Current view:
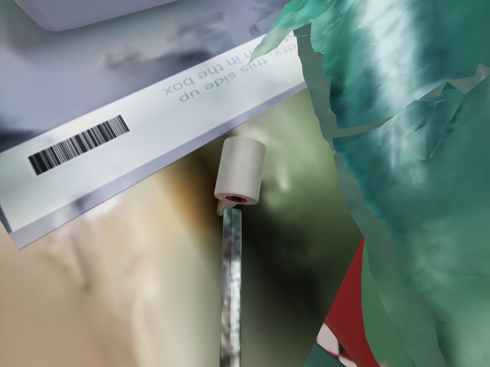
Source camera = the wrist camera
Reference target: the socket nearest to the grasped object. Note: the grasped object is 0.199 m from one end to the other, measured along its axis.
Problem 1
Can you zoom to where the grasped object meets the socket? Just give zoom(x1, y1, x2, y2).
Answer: zoom(120, 160, 280, 320)
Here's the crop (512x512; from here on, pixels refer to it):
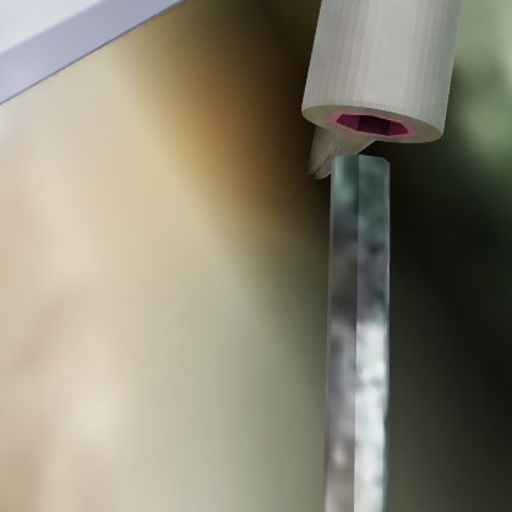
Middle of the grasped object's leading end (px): (360, 159)
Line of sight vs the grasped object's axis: 80°
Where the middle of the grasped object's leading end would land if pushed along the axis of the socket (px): (368, 115)

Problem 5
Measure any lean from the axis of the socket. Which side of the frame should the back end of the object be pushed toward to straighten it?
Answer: Left

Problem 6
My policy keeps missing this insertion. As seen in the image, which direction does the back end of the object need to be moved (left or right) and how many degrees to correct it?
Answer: Left, 8 degrees
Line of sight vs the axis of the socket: 77°
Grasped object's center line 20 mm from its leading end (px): (356, 351)

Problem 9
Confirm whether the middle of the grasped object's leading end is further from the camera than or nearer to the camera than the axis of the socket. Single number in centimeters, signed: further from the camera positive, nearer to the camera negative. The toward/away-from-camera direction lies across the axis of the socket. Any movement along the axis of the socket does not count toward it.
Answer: -0.4

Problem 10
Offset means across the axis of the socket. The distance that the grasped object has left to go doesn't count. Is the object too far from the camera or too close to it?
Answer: Too close to the camera, by 4 mm.
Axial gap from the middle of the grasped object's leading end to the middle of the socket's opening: 0.5 cm
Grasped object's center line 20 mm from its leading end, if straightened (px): (328, 349)
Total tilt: 8°
